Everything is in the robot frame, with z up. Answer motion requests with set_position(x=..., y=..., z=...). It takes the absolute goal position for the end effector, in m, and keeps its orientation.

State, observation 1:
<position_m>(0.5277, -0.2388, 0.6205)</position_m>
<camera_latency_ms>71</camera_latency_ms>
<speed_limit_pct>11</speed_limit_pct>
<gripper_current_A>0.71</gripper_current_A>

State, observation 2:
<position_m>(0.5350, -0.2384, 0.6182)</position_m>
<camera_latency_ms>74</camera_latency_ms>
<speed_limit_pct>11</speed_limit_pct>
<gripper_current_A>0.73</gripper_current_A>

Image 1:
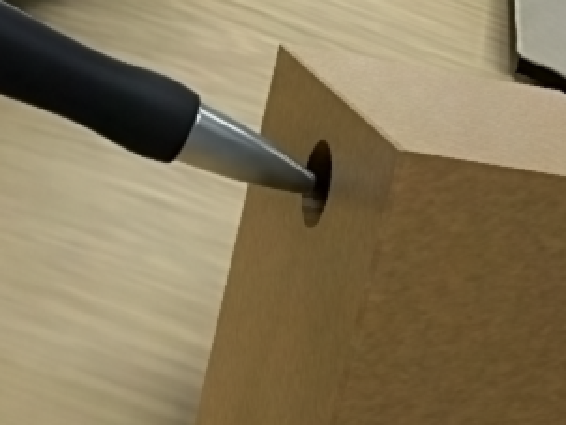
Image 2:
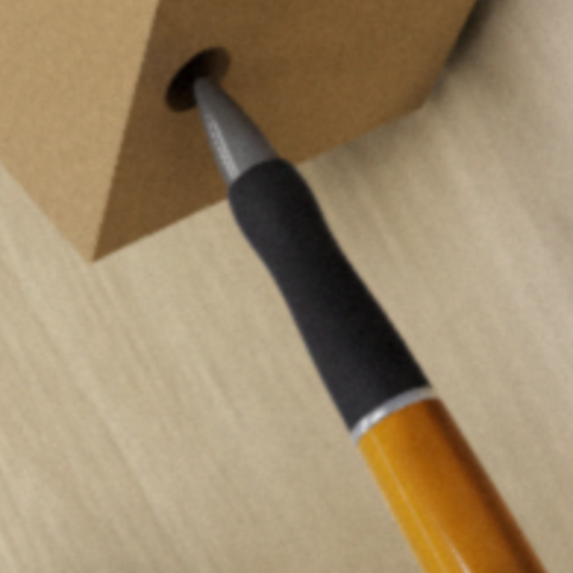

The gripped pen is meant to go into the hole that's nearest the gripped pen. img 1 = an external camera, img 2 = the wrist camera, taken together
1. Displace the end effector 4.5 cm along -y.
set_position(x=0.5350, y=-0.2834, z=0.6182)
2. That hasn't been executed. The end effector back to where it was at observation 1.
set_position(x=0.5277, y=-0.2388, z=0.6205)
